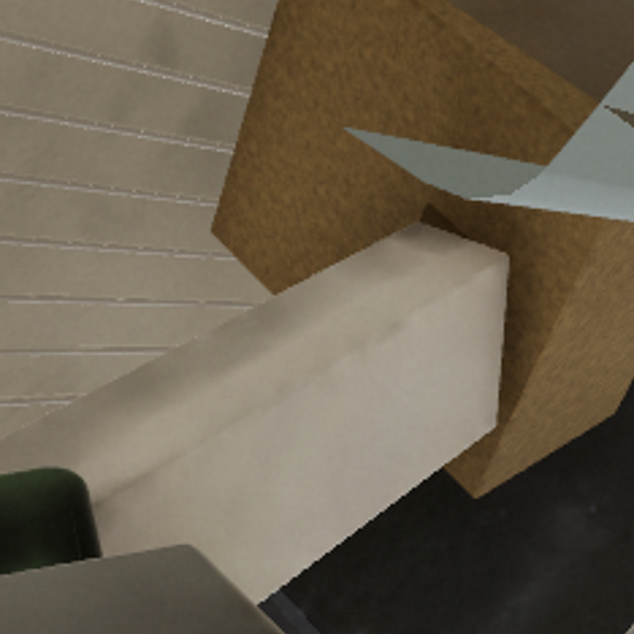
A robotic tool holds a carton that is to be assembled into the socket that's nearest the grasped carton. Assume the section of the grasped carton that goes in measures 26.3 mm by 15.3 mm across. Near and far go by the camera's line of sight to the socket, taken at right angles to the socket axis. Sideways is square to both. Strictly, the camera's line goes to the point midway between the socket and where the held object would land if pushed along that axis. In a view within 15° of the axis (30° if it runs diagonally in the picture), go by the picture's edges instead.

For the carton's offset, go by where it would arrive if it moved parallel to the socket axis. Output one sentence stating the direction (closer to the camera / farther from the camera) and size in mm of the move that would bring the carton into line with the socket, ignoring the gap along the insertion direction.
Move it 5.9 mm farther from the camera.

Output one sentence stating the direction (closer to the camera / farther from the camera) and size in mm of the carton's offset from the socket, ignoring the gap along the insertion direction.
The carton is 5.9 mm closer to the camera.

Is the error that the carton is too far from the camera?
No

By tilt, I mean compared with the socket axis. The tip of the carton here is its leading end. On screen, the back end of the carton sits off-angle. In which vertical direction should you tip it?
Up

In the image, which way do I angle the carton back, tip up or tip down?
Tip down

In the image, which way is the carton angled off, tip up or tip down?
Tip up

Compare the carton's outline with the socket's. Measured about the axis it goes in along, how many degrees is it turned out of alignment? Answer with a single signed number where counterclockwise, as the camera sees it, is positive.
+20 degrees

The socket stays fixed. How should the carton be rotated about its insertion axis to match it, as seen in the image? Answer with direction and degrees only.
clockwise 20 degrees

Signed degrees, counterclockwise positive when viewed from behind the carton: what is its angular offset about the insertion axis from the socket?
+20

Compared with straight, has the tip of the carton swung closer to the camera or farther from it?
farther

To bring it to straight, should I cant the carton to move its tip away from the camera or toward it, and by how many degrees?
Tip toward the camera, 6°

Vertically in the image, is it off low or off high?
Low
